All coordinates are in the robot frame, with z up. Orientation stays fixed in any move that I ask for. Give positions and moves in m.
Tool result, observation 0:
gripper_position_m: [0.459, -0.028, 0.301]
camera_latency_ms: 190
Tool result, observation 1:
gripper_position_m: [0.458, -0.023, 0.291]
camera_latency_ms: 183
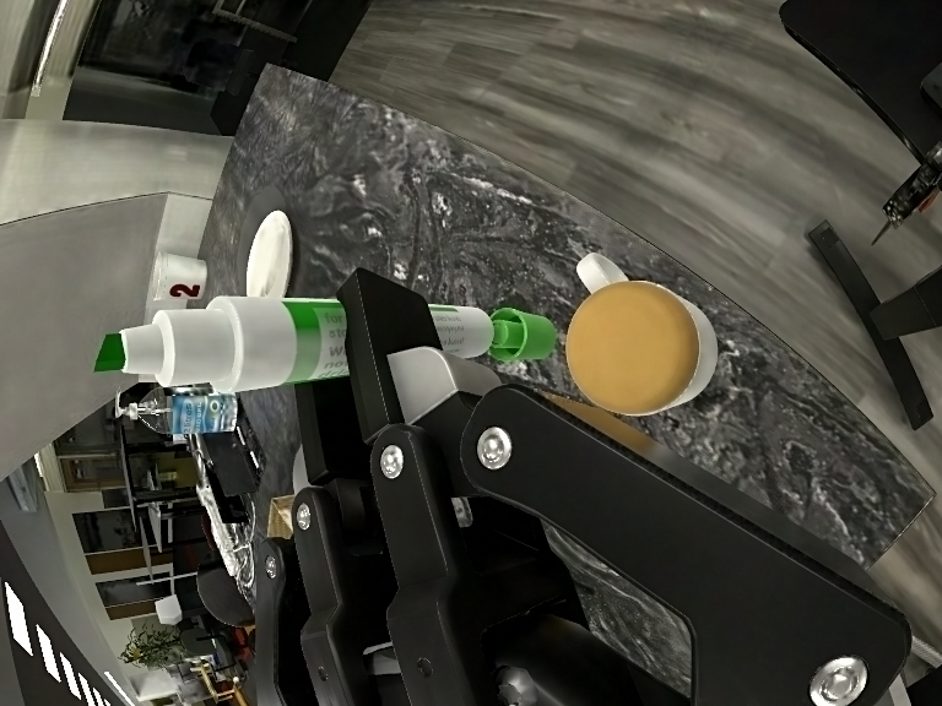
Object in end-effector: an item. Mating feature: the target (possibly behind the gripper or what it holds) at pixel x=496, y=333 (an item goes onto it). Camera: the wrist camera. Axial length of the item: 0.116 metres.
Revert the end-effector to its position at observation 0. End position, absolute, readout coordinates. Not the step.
[0.459, -0.028, 0.301]
